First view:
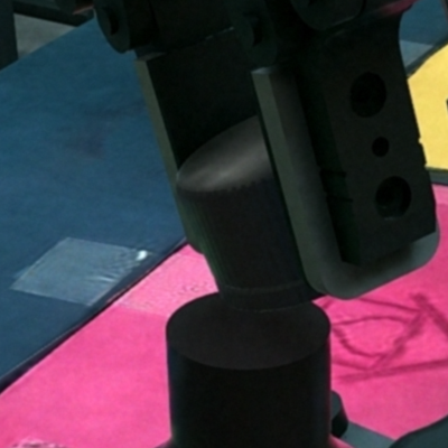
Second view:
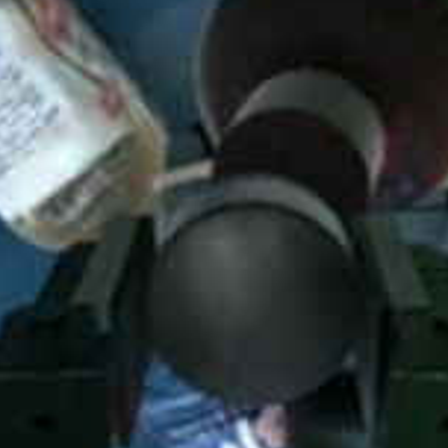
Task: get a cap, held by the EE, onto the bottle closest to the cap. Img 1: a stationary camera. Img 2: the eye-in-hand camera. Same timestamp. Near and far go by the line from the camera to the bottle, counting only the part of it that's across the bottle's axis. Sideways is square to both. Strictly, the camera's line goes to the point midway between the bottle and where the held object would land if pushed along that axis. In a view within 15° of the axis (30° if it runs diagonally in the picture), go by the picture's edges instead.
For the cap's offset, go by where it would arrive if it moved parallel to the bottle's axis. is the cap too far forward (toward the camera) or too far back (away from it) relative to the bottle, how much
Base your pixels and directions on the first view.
too far back, 2.6 mm

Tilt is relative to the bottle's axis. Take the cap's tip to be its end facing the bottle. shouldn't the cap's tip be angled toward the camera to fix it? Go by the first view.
no

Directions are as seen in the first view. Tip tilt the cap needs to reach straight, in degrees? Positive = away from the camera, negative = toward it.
+4.1°

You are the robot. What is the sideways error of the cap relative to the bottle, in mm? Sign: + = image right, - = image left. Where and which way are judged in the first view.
+11.3 mm

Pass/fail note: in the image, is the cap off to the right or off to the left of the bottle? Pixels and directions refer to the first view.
Off to the right

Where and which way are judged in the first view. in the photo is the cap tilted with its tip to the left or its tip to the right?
right

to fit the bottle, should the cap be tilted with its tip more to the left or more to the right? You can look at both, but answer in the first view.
left
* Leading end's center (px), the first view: (314, 262)
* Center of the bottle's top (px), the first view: (248, 326)
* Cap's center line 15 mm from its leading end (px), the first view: (280, 183)
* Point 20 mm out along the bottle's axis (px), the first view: (244, 219)
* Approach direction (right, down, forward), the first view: [0.06, 0.88, 0.48]
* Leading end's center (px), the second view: (253, 268)
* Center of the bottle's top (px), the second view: (289, 184)
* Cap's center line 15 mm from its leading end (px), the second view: (253, 294)
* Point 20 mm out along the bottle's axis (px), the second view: (260, 240)
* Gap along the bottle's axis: 10.5 mm
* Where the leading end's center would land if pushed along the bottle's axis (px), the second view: (268, 238)
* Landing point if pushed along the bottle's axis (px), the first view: (315, 317)

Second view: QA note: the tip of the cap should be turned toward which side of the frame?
Right
